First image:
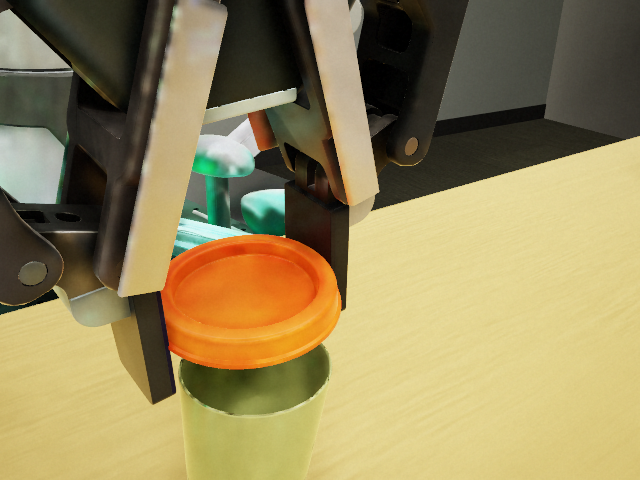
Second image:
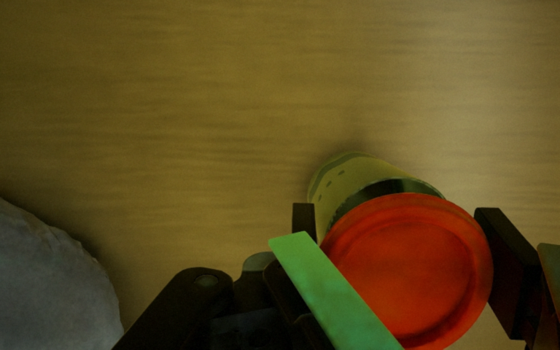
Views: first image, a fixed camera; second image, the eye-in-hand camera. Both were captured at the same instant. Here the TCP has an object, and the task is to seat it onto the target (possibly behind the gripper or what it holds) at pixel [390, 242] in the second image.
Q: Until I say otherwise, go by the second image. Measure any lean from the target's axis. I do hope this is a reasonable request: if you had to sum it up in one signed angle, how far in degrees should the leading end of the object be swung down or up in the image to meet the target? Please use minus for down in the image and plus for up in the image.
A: -4°

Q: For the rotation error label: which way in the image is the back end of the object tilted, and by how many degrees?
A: Left, 4°

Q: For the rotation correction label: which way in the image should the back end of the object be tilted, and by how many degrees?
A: Right, 4°

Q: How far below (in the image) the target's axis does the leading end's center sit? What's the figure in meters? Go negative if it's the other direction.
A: 0.0013

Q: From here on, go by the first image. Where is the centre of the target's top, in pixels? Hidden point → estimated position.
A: x=256, y=363

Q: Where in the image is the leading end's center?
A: x=247, y=303

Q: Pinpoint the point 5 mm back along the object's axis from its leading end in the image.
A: x=246, y=288

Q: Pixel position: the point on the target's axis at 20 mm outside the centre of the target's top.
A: x=255, y=303

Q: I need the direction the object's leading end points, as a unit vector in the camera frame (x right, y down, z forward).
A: [0.00, 0.87, 0.50]

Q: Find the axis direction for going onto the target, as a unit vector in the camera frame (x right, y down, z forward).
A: [-0.02, 0.91, 0.41]

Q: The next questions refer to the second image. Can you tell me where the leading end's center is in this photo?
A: x=400, y=275

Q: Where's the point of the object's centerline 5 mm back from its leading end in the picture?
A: x=404, y=283

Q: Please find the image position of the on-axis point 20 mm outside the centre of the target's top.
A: x=409, y=268

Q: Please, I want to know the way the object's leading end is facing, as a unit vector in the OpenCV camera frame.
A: [0.00, -0.32, 0.95]

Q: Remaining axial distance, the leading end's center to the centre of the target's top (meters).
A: 0.0215 m

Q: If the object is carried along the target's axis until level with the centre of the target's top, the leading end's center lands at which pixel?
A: x=381, y=246

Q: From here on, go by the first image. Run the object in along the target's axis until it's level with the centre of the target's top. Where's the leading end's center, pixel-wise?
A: x=249, y=369
